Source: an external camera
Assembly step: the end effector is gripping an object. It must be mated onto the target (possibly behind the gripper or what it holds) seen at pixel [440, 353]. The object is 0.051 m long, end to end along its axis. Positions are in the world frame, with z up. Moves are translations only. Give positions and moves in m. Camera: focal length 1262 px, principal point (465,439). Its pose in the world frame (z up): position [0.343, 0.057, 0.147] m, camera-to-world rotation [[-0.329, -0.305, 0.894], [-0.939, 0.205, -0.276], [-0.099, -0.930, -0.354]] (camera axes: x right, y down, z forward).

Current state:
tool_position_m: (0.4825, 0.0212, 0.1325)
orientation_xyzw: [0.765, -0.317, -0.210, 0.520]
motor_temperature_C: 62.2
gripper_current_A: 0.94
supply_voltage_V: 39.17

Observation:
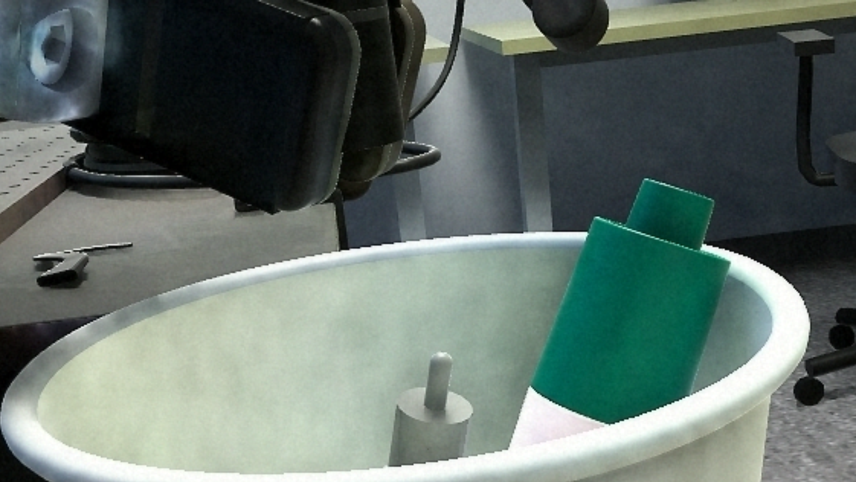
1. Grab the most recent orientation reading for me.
[0.765, -0.317, -0.210, 0.520]
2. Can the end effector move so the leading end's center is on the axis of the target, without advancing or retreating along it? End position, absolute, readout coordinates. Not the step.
(0.4741, 0.0160, 0.1325)
